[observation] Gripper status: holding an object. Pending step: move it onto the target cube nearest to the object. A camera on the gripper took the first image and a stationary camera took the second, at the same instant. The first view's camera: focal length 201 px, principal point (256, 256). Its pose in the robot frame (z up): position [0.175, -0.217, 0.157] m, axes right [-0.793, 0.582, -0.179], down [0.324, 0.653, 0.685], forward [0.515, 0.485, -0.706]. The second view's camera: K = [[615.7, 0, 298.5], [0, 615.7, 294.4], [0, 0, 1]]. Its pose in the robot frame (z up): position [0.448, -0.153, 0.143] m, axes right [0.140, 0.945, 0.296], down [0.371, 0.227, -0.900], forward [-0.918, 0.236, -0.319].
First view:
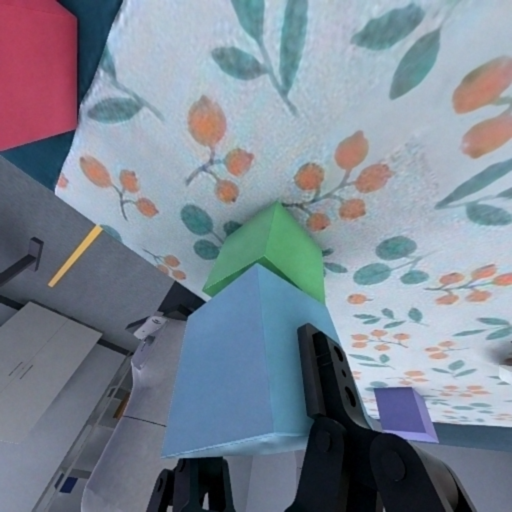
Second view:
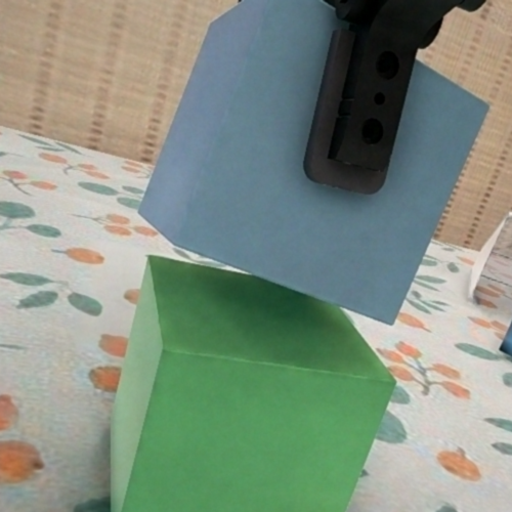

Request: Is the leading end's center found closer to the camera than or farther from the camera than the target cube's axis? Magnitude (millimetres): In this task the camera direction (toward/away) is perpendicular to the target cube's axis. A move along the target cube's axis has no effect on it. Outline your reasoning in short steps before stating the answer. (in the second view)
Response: The second view: leading end at (254, 265), target cube at (262, 311)
The first view: leading end at (258, 311), target cube at (261, 301)
Let g be the gap along the axis, d the offset away from the second view's camera, and s the offset to the right in the second view
s ≈ -6.7 mm
In the second view it looks 13.5 mm out along the axis: 0.93 g + 0.36 d + 0.01 s = 13.5
In the first view it looks -0.8 mm across the axis (right is positive): 0.86 d + 0.51 s = -0.8
Solving: g = 13.4 mm, d = 3.0 mm
=> 3.0 mm farther
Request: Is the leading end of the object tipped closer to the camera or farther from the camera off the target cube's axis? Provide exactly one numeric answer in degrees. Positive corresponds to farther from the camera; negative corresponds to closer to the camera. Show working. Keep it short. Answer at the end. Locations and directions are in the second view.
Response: If it were straight, the object would be seen about 73° from end-on
It's seen about 86° from end-on
Its tail end leans 86 - 73 = 13° farther from the camera, so its leading end points closer to the camera
=> -13
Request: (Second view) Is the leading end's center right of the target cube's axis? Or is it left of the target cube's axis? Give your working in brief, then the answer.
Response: Leading end at (254, 265), target cube at (262, 311)
Gap along the axis ≈ 13.3 mm
Pushed straight on, it lands at (243, 302)
Its miss has a component of 20.4 px left
Scale that way ≈ 3.06 px/mm
Offset = 20.4 / 3.06 = 6.7 mm
=> left
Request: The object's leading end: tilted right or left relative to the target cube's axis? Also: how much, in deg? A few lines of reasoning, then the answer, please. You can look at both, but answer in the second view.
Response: Leading end at (254, 265)
30 mm back along its center line: (290, 178)
If it were straight, that would be at (281, 176)
The difference has a component of 8.7 px right
At about 3.2 px/mm, that's 8.7 / 3.2 = 2.7 mm
Its tail end leans asin(2.7 / 30) = 5° that way, so its leading end points left
=> 5° left
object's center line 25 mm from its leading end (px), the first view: (261, 347)
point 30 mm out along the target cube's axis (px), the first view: (254, 339)
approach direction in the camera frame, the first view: [0.18, -0.68, 0.71]
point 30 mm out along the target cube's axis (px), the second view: (289, 225)
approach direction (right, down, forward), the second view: [-0.30, 0.90, 0.32]
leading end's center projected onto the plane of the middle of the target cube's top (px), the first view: (261, 295)
